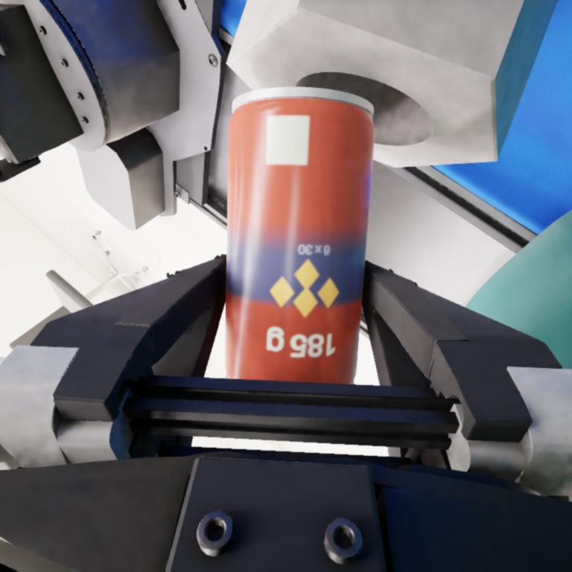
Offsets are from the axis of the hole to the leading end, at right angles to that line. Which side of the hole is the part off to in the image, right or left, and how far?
Left, 21.3 mm
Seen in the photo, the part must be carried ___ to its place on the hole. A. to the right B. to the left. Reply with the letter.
A
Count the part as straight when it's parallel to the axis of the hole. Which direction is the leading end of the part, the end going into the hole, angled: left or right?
left
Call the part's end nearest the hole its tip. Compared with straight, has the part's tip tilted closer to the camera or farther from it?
Closer to the camera.
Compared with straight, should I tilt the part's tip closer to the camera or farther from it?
Farther from the camera.
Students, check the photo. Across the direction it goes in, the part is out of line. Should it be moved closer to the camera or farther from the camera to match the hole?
Farther
